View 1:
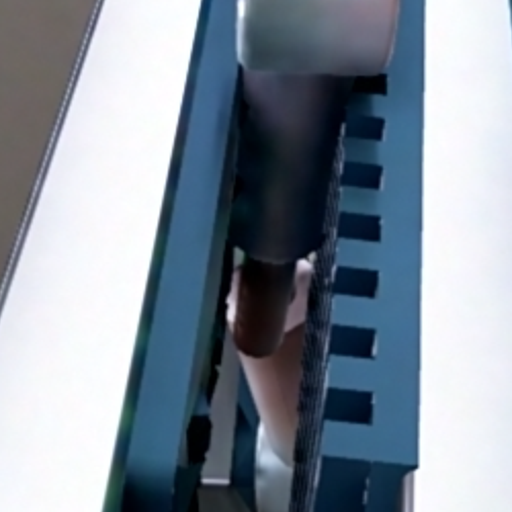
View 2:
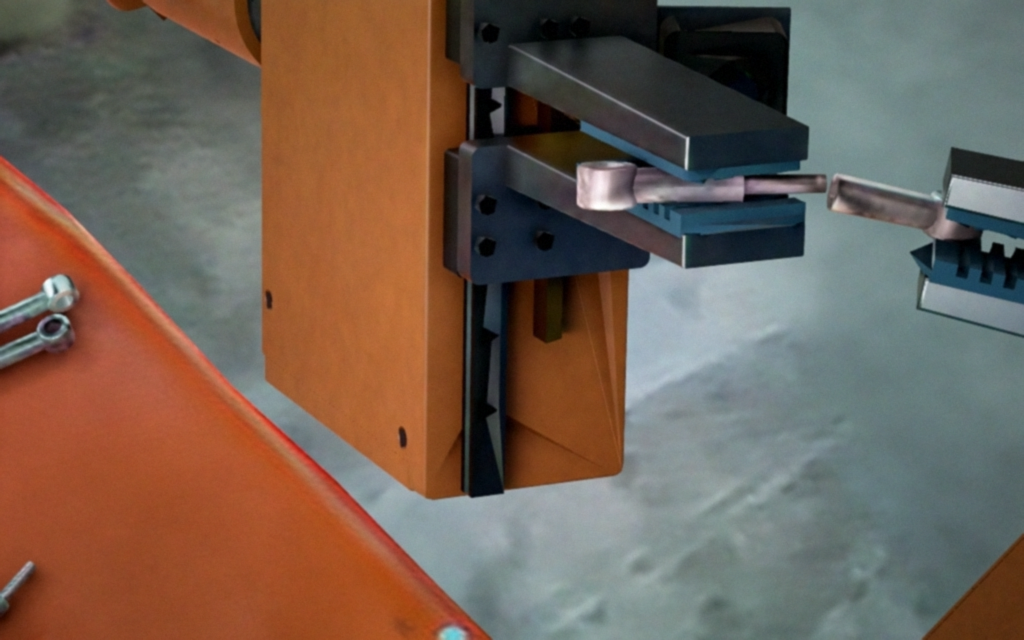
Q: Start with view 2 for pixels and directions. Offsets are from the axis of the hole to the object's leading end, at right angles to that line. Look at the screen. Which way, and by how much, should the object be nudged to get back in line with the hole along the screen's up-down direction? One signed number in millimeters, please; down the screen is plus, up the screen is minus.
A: +1 mm
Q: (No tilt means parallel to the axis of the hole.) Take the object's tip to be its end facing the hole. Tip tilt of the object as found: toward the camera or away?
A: As found, the tip is tilted 3° toward the camera.
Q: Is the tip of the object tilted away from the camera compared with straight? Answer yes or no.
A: no
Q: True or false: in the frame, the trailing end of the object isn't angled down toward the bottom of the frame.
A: False
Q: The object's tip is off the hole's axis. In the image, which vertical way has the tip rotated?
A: Up
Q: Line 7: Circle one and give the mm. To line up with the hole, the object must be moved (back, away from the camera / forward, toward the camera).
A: Forward, toward the camera, 3 mm
